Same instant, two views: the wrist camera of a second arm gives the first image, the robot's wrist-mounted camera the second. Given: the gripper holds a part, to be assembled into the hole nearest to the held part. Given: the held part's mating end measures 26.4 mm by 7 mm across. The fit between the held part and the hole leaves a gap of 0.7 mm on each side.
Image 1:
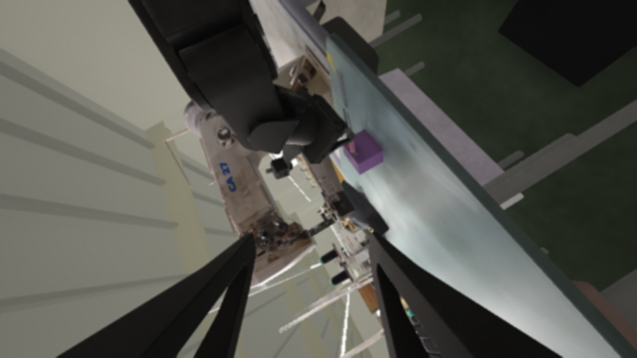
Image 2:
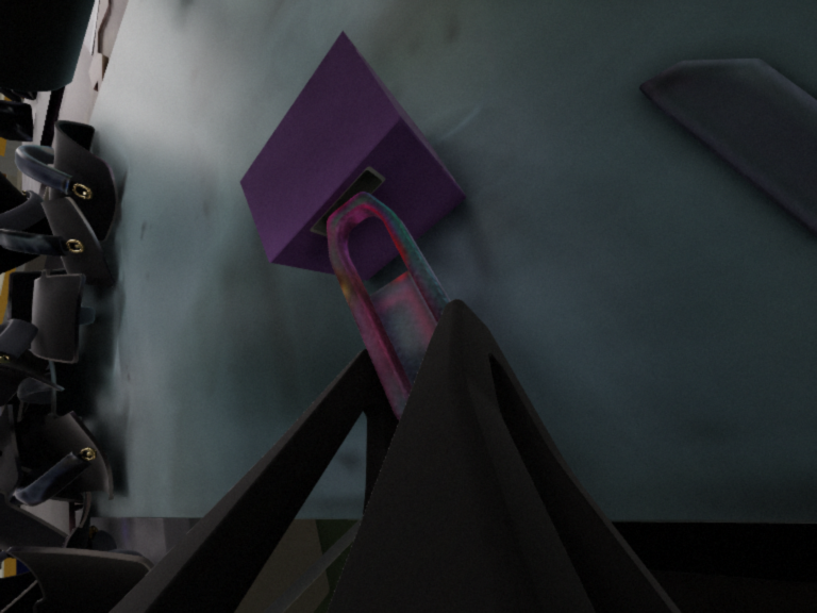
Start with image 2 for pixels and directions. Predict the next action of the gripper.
Turn the part 11 degrees counterclockwise, as seen from its rear end. Then guide it straight in.
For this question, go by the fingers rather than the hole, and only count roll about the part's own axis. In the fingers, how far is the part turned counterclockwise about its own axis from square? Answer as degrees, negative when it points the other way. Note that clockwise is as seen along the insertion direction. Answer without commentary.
-14
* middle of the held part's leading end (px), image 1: (352, 149)
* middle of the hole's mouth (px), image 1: (351, 150)
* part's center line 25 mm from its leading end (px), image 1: (350, 141)
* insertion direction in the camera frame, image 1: [0.24, 0.46, 0.85]
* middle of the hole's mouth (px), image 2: (346, 205)
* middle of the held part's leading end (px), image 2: (349, 208)
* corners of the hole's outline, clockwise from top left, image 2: (366, 169), (382, 181), (330, 235), (311, 228)
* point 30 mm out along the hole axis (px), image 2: (383, 278)
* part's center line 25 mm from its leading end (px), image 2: (379, 267)
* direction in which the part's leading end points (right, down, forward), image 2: [-0.44, -0.85, 0.30]
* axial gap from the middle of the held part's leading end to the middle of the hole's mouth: 1.2 mm
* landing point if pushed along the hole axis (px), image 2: (347, 205)
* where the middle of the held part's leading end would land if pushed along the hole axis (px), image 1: (352, 149)
